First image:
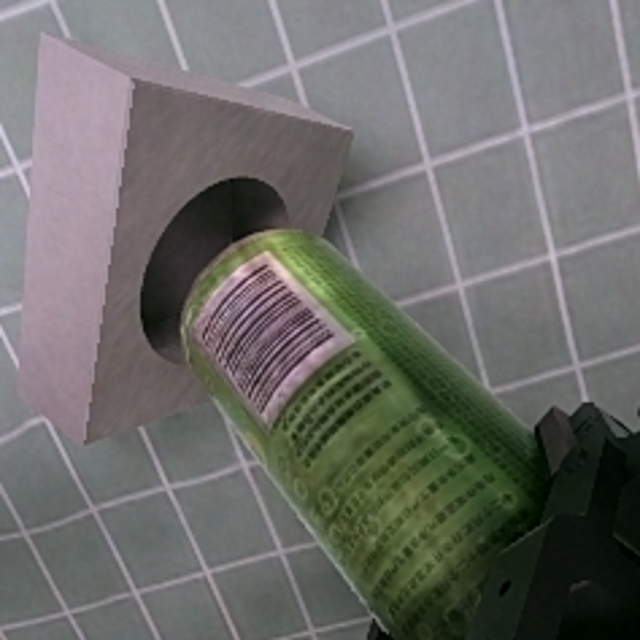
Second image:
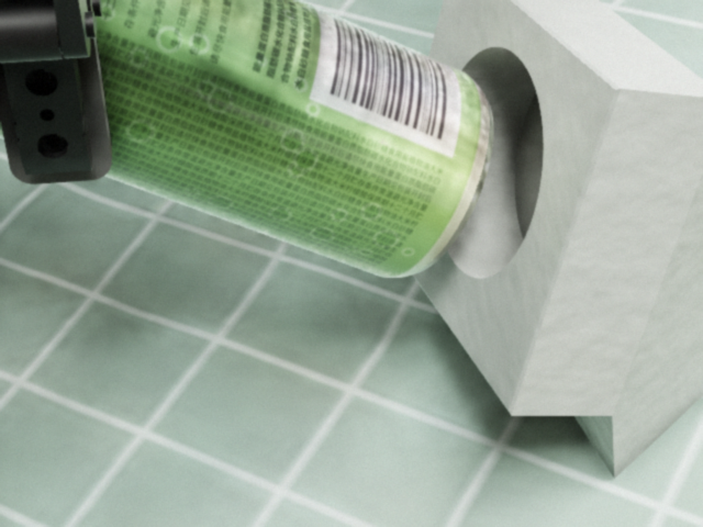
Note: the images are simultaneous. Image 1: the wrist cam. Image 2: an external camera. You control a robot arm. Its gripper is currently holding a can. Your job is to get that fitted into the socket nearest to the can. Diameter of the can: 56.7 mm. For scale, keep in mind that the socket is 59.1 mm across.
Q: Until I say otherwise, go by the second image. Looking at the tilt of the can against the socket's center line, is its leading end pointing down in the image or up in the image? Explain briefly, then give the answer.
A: Leading end at [437, 181]
50 mm back along its center line: [267, 112]
If it were straight, that would be at [255, 168]
The difference has a component of 56.3 px up in the image
At about 4.08 px/mm, that's 56.3 / 4.08 = 13.8 mm
Its rear end leans asin(13.8 / 50) = 16° that way, so its leading end points down in the image
So: Down
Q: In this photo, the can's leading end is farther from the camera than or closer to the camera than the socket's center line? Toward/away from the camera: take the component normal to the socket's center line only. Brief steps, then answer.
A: The second image: leading end at [437, 181], socket at [484, 162]
The first image: leading end at [259, 305], socket at [223, 277]
Let g be the gap along the axis, d the offset away from the second image's camera, and s the offset downward in the second image
s ≈ 5.6 mm
In the second image it looks 11.6 mm out along the axis: 0.89 g + 0.47 d = 11.6
In the first image it looks 1.4 mm across the axis (down is positive): 0.64 d - 0.77 s = 1.4
Solving: g = 8.3 mm, d = 8.9 mm
So: Farther
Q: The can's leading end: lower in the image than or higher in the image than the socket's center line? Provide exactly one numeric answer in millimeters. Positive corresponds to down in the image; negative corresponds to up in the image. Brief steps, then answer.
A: Leading end at [437, 181], socket at [484, 162]
Gap along the axis ≈ 8.4 mm
Pushed straight in, it lands at [466, 183]
Its miss has a component of 21.5 px down in the image
Scale that way ≈ 3.87 px/mm
Offset = 21.5 / 3.87 = 5.6 mm
So: 5.6
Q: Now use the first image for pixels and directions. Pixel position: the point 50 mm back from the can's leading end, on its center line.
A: [354, 411]
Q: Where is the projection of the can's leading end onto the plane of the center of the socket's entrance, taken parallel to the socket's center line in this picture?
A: [239, 292]
